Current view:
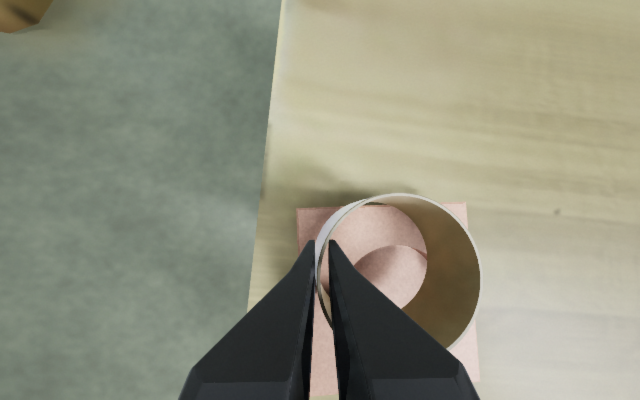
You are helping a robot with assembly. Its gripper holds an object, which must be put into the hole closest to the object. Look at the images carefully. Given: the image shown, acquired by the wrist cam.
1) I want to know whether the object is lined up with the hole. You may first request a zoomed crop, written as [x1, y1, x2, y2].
[240, 10, 630, 400]
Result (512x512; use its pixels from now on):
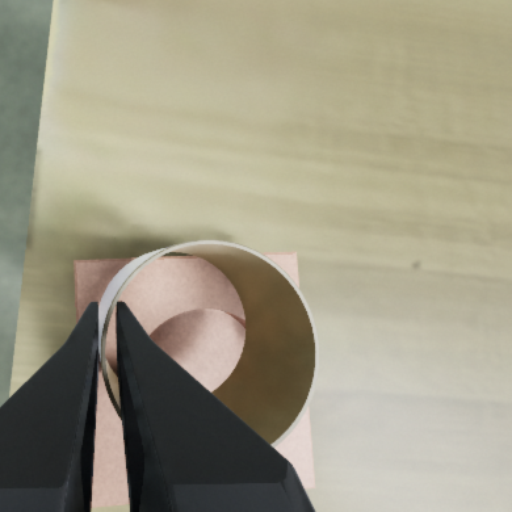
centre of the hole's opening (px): [206, 386]
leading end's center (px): [173, 326]
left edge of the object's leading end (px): [96, 327]
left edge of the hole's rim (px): [129, 388]
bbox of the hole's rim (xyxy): [129, 308, 281, 467]
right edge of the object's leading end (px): [248, 325]
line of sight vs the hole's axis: 29 degrees
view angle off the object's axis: 19 degrees
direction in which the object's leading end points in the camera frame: [-0.06, 0.08, 1.00]
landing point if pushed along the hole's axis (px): [171, 324]

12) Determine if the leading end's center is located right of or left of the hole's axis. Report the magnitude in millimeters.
18 mm left

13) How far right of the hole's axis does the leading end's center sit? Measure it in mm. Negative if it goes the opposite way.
-18

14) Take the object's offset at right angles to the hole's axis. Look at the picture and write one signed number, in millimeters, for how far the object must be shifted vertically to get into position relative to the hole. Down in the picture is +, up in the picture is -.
+32 mm

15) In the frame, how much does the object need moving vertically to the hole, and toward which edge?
32 mm, toward the bottom edge
